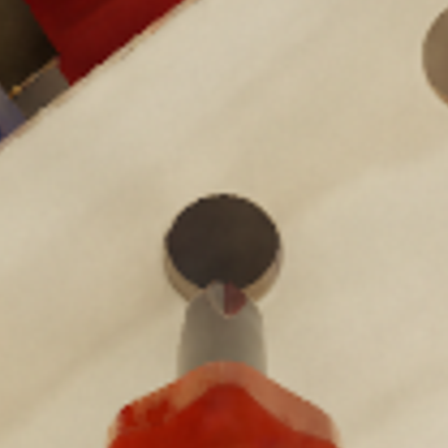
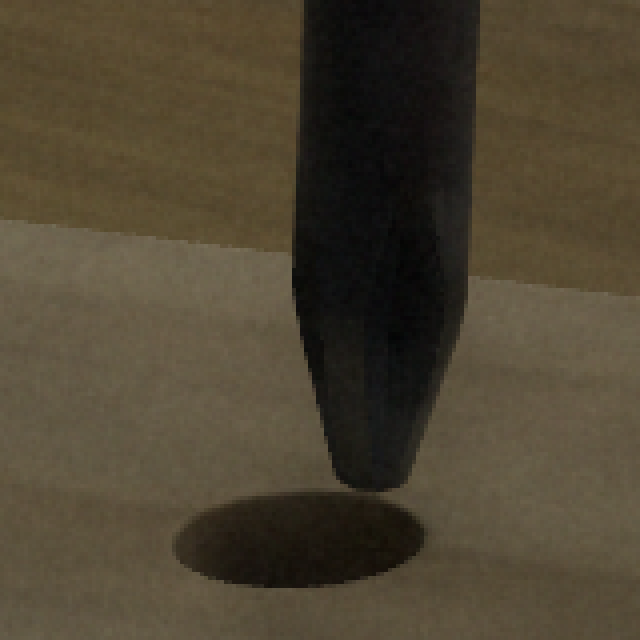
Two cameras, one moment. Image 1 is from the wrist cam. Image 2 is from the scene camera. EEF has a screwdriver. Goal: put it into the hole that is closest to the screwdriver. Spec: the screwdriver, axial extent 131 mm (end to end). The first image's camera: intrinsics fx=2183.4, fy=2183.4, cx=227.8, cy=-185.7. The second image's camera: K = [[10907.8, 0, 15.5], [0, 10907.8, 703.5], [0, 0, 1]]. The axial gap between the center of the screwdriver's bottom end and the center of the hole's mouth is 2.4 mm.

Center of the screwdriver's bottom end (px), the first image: (221, 297)
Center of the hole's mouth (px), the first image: (223, 253)
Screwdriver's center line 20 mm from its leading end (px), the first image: (221, 357)
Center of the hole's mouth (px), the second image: (298, 537)
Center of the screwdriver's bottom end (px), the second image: (371, 484)
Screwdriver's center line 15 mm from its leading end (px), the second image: (381, 242)
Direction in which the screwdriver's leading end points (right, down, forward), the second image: [-0.03, 0.93, 0.36]
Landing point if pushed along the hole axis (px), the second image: (373, 521)
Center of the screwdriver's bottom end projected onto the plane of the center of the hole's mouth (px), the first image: (221, 292)
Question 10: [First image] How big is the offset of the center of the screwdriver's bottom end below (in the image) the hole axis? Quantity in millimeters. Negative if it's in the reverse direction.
+4.8
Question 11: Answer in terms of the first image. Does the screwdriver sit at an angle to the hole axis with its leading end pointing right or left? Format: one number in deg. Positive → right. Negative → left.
0
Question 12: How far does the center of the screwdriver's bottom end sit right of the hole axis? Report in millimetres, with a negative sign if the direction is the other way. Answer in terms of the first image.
-0.2
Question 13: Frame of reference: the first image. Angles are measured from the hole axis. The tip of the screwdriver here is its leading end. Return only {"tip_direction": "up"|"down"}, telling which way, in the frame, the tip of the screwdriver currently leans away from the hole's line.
{"tip_direction": "up"}
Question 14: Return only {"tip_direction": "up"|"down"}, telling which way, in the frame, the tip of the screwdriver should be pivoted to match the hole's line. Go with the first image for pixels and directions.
{"tip_direction": "down"}
